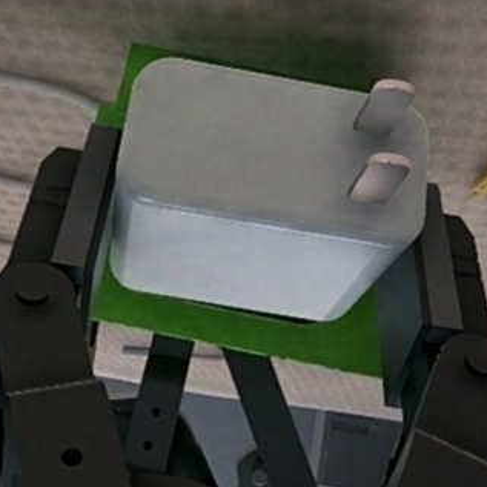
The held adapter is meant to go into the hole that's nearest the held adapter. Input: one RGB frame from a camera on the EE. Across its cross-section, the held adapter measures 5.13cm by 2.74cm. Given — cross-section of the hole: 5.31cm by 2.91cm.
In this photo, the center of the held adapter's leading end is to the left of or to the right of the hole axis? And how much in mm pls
0.0 mm
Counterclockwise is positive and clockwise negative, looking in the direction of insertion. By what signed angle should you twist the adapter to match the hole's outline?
-3°
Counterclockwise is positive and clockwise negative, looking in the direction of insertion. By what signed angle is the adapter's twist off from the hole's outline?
+3°
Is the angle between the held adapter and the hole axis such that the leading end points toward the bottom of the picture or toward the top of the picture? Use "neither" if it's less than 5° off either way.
down
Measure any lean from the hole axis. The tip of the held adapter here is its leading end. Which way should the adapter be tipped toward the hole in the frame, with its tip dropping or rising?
rising
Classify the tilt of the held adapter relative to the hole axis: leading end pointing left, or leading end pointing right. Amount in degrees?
left, 6°
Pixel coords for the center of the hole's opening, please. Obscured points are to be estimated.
[234, 246]
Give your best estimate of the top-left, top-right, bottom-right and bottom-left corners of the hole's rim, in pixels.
[133, 159], [361, 207], [337, 334], [104, 286]
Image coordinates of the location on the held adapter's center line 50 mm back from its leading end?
[278, 151]
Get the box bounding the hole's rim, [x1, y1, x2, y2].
[104, 159, 361, 334]
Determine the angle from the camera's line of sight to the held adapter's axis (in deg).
20°
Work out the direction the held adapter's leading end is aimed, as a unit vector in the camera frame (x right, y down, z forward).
[-0.16, 0.43, 0.89]
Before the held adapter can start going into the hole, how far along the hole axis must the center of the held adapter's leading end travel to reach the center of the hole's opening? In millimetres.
Unclear when looking along the axis: roughly 0 to 23 mm. A look from the side would help.
